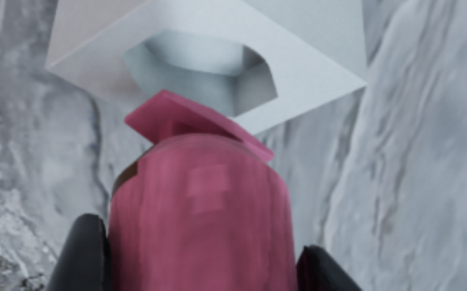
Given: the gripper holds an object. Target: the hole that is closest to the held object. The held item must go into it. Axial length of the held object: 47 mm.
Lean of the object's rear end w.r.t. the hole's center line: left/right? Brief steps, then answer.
Leading end at (200, 130)
30 mm back along its center line: (199, 268)
If it were straight, that would be at (191, 277)
The difference has a component of 7.7 px right
At about 5.72 px/mm, that's 7.7 / 5.72 = 1.3 mm
Its rear end leans asin(1.3 / 30) = 2° that way, so its leading end points left
Final answer: Right

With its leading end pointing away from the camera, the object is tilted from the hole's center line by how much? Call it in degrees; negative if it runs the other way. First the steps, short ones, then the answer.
If it were straight, the object would be seen about 60° from end-on
It's seen about 53° from end-on
Its rear end leans 60 - 53 = 7° towards the camera, so its leading end points away from the camera
Final answer: 7

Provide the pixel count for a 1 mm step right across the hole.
4.8

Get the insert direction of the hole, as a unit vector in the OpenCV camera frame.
[0.11, -0.79, 0.61]

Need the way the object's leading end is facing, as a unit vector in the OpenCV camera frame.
[0.07, -0.71, 0.71]

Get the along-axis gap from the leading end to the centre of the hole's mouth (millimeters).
13.2 mm

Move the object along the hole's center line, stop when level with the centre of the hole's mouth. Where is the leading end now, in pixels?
(203, 75)

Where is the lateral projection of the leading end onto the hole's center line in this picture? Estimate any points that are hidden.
(197, 130)
